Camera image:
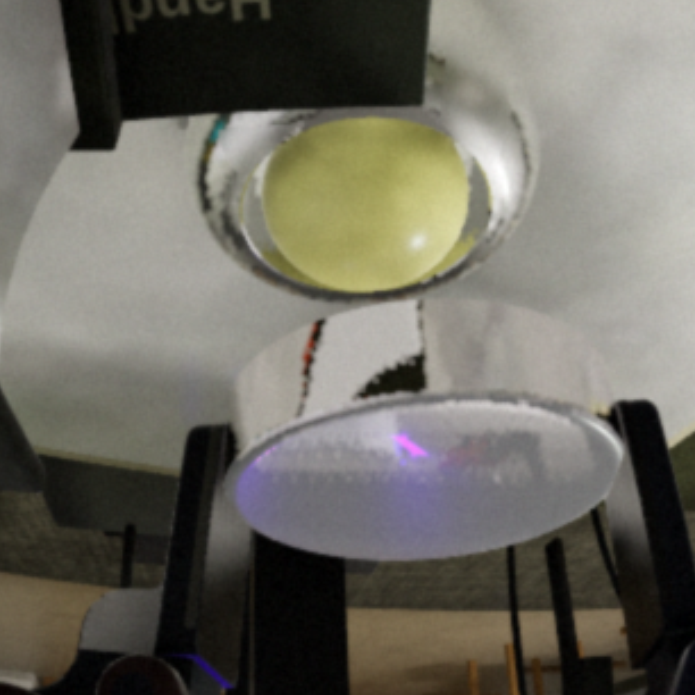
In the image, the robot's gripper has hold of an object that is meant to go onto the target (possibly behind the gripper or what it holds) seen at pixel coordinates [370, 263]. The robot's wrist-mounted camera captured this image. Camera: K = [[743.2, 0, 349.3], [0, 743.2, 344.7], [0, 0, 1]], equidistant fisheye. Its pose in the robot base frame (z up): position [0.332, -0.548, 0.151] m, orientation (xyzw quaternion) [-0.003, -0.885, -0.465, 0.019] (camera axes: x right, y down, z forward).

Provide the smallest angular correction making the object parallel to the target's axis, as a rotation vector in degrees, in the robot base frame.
[0, -1, 0]
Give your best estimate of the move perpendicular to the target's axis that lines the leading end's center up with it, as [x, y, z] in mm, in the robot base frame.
[6.7, -1.6, 0.0]
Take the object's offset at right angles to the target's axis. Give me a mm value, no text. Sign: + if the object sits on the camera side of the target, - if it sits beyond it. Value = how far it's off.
-2.4
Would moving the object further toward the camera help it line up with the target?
Yes
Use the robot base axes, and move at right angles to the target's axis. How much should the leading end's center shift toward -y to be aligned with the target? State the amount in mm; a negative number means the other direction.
1.6
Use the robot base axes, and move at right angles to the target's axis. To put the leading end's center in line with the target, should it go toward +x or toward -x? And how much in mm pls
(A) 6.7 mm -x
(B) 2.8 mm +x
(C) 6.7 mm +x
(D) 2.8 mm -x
C
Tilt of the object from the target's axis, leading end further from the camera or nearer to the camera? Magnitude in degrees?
0°
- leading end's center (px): (420, 416)
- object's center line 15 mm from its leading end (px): (427, 500)
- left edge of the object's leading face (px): (233, 429)
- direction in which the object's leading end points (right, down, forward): [-0.03, -0.82, 0.57]
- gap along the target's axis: 32.2 mm
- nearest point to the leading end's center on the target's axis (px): (380, 413)
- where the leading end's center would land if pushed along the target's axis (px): (405, 268)
